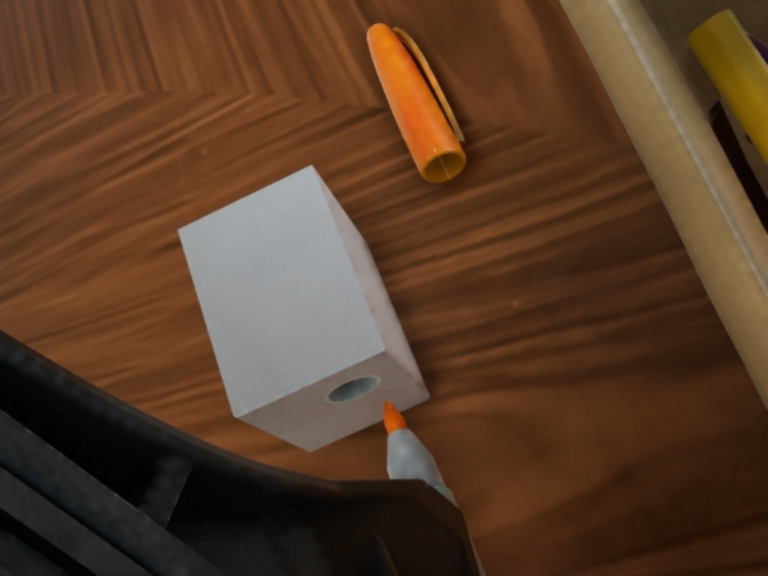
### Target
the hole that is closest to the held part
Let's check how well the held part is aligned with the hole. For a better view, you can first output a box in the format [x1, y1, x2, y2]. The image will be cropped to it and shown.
[270, 300, 490, 520]
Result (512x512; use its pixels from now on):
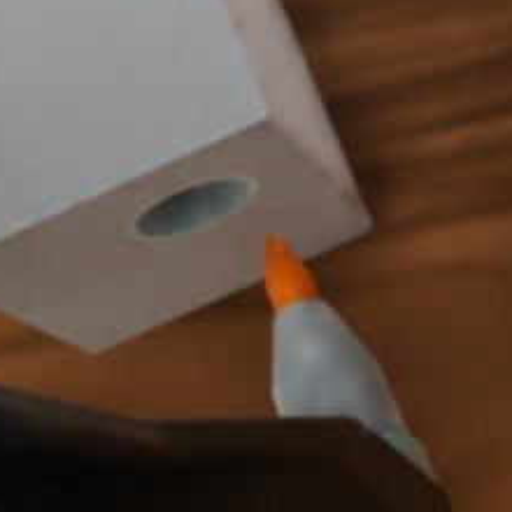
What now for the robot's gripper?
Swing the held part's back end 14 degrees to the far side, pivoting on its leading end. Shift the held part 6.1 mm left and 0.8 mm to the near side. Then push it straight in.
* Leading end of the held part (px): (270, 234)
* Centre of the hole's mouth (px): (193, 208)
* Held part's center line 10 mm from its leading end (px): (303, 321)
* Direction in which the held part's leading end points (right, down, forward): [-0.30, -0.72, 0.62]
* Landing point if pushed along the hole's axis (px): (253, 188)
